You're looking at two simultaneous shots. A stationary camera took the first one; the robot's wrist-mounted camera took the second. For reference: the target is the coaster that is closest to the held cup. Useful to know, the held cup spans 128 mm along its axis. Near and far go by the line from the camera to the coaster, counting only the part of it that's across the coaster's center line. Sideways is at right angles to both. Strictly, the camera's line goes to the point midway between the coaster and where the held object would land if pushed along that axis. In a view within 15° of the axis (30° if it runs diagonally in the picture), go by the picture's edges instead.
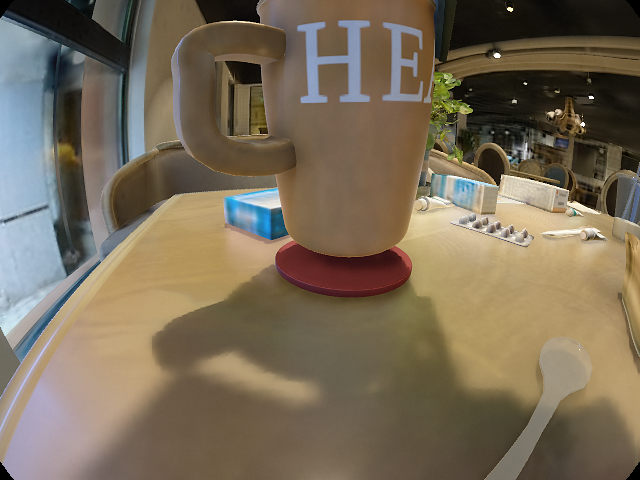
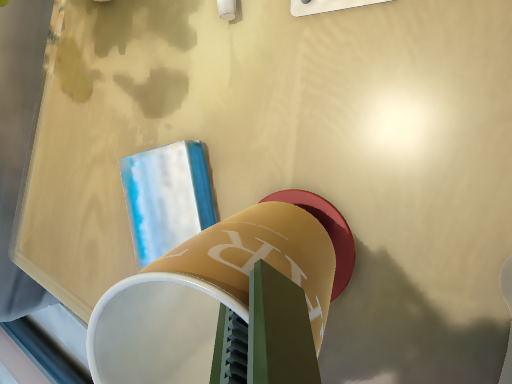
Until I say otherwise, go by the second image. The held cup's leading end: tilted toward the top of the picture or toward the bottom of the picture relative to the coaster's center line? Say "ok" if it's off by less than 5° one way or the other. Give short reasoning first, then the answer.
Leading end at (279, 254)
50 mm back along its center line: (253, 288)
If it were straight, that would be at (242, 272)
The difference has a component of 19.2 px toward the bottom of the picture
At about 1.83 px/mm, that's 19.2 / 1.83 = 10.5 mm
Its back end leans asin(10.5 / 50) = 12° that way, so its leading end points toward the top of the picture
Answer: Up
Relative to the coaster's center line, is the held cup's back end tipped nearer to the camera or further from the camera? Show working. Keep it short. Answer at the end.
Leading end at (279, 254)
50 mm back along its center line: (253, 288)
If it were straight, that would be at (242, 272)
The difference has a component of 2.3 px nearer to the camera
At about 1.5 px/mm, that's 2.3 / 1.5 = 1.5 mm
Its back end leans asin(1.5 / 50) = 2° that way, so its leading end points further from the camera
Answer: Nearer
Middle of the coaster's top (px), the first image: (344, 254)
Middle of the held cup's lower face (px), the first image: (346, 223)
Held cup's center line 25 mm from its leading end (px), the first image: (347, 185)
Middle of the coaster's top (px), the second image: (292, 250)
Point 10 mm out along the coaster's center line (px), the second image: (287, 253)
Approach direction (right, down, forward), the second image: [0.47, -0.06, 0.88]
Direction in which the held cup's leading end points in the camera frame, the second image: [0.34, -0.23, 0.91]
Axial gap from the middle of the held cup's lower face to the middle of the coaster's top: 20.2 mm
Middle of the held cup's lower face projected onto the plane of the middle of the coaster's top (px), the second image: (291, 248)
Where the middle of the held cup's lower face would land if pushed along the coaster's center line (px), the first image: (344, 253)
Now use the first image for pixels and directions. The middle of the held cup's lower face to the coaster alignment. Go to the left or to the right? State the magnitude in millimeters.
Left, 0.2 mm
